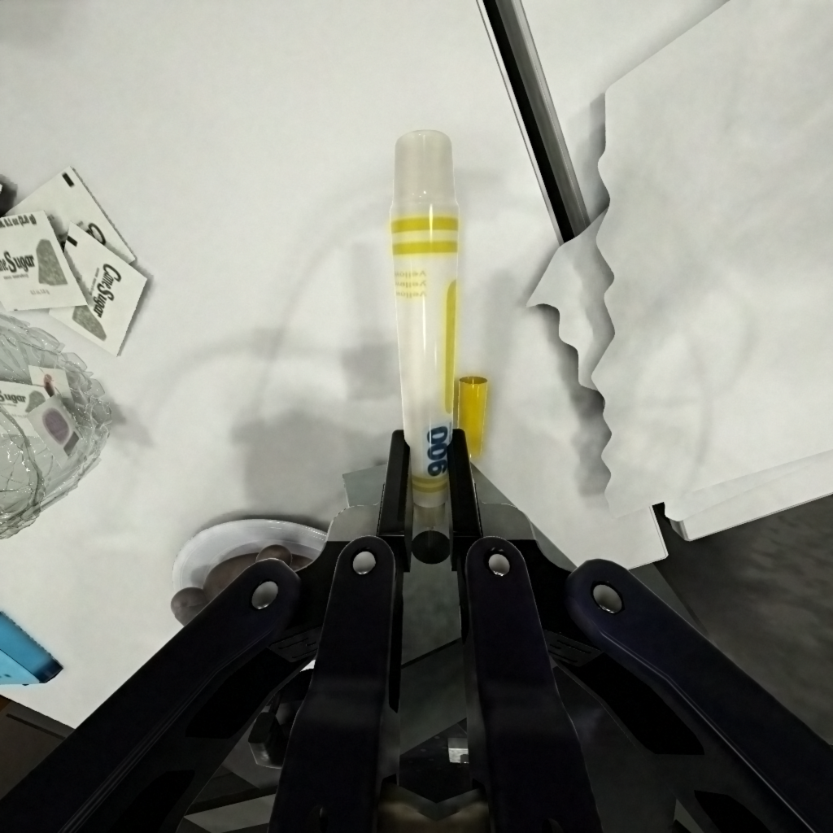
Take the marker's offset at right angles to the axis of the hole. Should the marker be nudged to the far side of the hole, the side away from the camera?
No
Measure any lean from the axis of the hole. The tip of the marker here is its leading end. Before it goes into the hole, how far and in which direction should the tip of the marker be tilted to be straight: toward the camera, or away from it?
5° toward the camera
